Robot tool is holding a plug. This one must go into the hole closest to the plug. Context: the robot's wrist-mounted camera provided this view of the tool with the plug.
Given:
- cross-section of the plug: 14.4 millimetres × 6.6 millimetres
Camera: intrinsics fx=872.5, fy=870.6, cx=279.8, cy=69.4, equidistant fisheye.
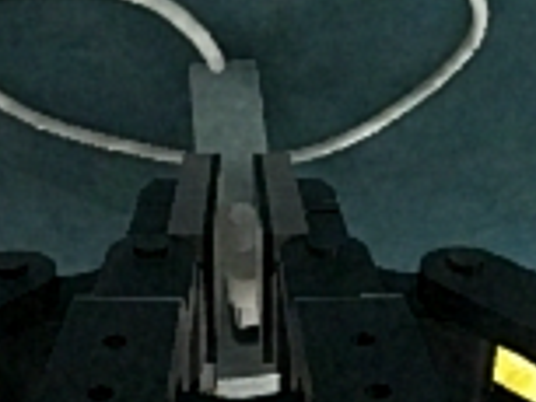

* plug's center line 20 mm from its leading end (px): (242, 256)

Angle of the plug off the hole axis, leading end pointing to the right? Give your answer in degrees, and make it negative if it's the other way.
-1
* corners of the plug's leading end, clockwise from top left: (223, 272), (246, 268), (261, 322), (238, 328)

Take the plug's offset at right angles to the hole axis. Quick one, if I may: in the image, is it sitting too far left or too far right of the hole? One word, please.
left

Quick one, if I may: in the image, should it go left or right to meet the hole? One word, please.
right
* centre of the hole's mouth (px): (250, 303)

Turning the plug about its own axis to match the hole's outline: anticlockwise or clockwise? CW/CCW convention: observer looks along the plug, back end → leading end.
clockwise
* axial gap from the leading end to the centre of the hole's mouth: 4 mm
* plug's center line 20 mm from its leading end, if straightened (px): (239, 260)
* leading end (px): (242, 297)

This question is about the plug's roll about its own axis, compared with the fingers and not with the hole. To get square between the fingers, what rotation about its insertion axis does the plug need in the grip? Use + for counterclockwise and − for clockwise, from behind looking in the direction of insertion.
-13°
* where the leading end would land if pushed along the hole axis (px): (242, 303)
